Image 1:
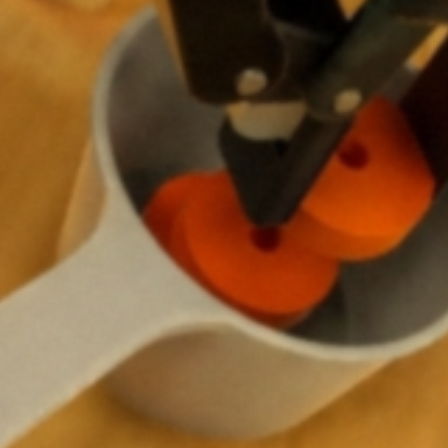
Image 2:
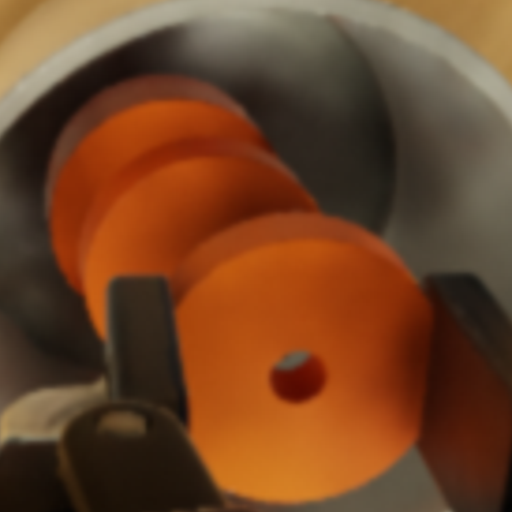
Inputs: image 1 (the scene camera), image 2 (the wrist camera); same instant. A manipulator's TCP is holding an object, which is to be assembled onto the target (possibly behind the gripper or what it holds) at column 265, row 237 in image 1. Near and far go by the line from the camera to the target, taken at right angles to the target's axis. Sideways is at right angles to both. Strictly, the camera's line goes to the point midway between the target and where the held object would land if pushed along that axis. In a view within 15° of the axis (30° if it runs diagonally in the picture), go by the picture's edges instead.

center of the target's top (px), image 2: (209, 277)
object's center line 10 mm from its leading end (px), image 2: (298, 377)
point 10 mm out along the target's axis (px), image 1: (283, 213)
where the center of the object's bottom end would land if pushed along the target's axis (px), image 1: (290, 237)
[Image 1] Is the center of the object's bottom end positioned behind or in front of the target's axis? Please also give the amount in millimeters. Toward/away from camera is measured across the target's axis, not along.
behind, 4.4 mm
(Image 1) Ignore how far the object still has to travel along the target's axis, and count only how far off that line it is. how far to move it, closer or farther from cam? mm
closer, 4.4 mm
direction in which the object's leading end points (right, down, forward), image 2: [-0.03, -0.43, 0.90]
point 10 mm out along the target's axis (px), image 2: (222, 304)
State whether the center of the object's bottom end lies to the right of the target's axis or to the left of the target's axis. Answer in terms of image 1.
right
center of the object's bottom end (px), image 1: (333, 182)
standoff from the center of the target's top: 22.0 mm
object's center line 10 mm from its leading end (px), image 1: (352, 153)
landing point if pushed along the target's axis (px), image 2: (251, 280)
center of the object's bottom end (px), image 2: (285, 344)
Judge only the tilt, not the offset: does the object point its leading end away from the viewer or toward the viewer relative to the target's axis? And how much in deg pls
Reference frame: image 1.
away, 3°
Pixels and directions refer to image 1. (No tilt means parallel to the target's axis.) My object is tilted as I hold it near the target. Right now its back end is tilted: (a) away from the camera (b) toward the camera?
b
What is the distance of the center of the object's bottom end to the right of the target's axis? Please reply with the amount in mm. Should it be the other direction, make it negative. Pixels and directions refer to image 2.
5.2
